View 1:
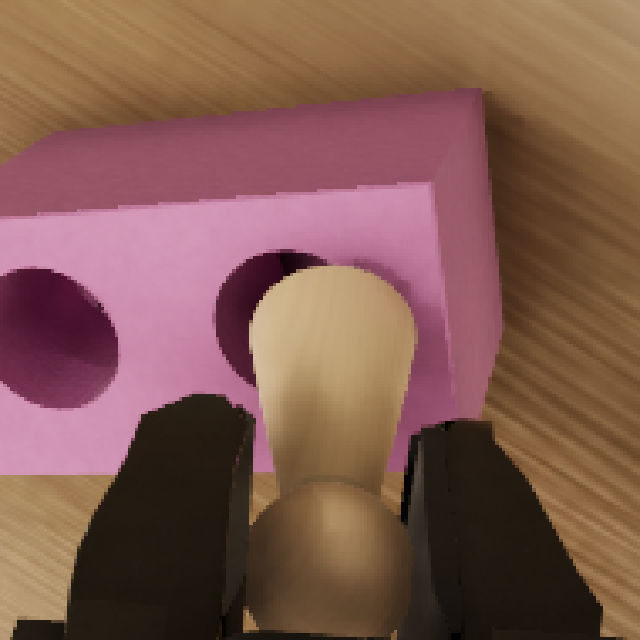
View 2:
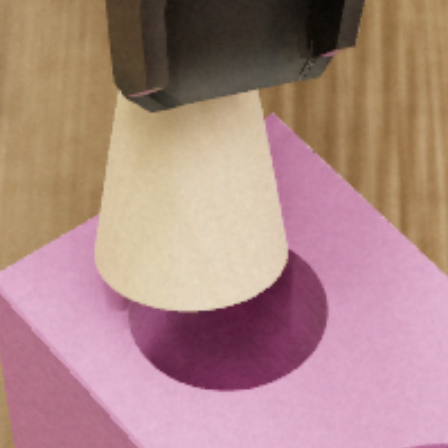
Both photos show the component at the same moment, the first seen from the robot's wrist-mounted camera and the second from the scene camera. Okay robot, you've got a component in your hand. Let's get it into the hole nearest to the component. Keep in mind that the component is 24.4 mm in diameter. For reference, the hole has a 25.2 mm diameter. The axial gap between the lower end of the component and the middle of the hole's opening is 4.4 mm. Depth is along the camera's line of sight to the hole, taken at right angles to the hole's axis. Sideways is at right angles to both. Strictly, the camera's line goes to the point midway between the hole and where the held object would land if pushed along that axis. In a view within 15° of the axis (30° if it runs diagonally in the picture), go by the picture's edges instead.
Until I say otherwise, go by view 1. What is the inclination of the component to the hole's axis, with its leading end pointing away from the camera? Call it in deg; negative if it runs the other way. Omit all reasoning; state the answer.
-1

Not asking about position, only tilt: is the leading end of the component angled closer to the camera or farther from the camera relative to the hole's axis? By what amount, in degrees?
Closer, 1°

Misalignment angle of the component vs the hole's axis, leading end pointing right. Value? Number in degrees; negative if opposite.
-14

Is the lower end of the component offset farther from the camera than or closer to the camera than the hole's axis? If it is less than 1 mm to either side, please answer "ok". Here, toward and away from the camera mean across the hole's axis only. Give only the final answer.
Closer

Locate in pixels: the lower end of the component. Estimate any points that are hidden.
(332, 337)

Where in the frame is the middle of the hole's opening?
(292, 328)

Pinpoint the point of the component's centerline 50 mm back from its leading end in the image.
(327, 570)

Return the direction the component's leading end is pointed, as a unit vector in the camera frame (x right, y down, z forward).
[0.05, -0.58, 0.81]

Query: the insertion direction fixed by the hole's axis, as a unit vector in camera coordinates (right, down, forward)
[0.27, -0.45, 0.85]

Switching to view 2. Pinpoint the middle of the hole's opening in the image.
(227, 310)

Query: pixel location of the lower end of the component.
(190, 254)

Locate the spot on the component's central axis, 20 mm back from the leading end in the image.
(188, 120)

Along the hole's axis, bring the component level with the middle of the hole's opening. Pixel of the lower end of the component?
(192, 275)

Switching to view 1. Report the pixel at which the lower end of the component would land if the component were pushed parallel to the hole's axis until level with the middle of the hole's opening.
(339, 325)

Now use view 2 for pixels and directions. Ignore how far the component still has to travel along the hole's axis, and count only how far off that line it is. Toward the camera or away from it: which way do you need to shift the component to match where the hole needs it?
Toward

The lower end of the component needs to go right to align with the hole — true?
Yes
